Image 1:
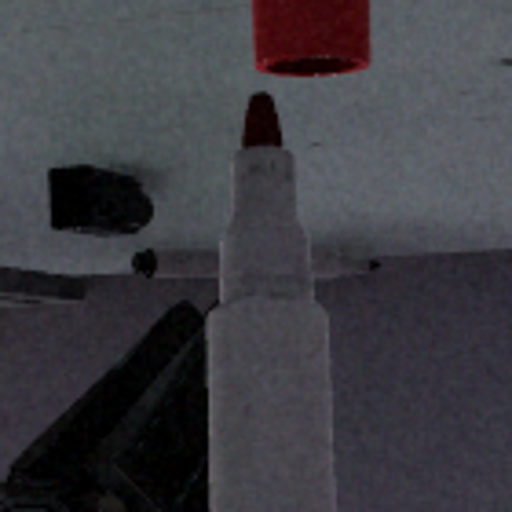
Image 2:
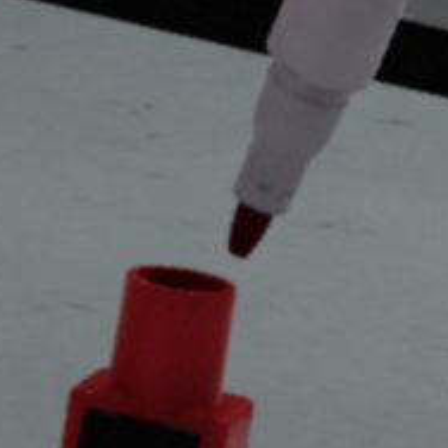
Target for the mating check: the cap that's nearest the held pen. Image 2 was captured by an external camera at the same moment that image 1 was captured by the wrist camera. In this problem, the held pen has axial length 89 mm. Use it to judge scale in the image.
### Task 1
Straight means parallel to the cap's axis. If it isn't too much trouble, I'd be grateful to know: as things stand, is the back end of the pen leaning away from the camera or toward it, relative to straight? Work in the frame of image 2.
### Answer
Toward
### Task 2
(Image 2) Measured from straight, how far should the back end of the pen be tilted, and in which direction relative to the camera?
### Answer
11°, away from the camera
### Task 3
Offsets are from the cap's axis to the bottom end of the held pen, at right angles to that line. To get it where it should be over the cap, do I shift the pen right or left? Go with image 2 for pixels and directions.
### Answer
left
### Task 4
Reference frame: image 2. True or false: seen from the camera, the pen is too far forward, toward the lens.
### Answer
False
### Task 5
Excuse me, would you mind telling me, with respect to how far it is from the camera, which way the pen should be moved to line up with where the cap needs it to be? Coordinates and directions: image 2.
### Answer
Nearer the camera
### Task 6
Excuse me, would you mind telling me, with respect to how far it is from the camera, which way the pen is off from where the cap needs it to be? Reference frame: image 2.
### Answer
Too far from the camera
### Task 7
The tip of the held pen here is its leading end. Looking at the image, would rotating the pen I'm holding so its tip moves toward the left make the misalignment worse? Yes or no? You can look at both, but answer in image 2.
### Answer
Yes
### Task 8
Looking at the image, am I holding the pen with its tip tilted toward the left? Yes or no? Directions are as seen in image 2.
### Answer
Yes
